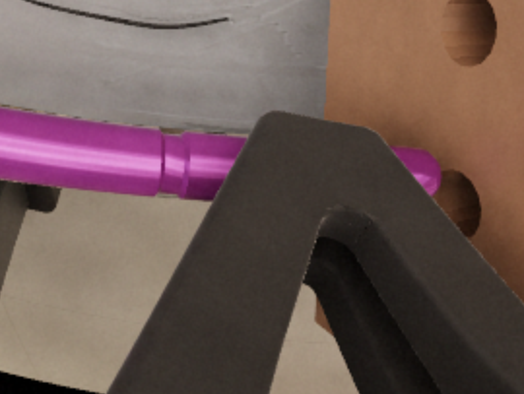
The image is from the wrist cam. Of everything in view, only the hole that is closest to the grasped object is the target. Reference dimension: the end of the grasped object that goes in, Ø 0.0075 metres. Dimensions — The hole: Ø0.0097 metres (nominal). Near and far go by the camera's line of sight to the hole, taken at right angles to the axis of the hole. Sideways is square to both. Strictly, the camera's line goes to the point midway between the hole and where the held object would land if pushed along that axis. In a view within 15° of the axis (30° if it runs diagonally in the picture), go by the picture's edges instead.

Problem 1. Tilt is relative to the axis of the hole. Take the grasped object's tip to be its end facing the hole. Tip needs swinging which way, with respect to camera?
Away from the camera.
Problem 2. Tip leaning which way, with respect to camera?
Toward the camera.
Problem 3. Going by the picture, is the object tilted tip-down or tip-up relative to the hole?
tip-down
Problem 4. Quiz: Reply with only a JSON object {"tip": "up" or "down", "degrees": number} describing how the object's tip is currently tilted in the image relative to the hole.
{"tip": "down", "degrees": 10.2}
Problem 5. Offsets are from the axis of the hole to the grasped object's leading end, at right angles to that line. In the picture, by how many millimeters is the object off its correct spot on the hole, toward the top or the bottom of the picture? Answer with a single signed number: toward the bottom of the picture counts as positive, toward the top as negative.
-4 mm
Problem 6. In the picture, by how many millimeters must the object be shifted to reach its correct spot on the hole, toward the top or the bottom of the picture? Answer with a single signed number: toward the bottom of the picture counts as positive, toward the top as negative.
+4 mm
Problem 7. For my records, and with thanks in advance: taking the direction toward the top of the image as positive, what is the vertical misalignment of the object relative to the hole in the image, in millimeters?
+4 mm
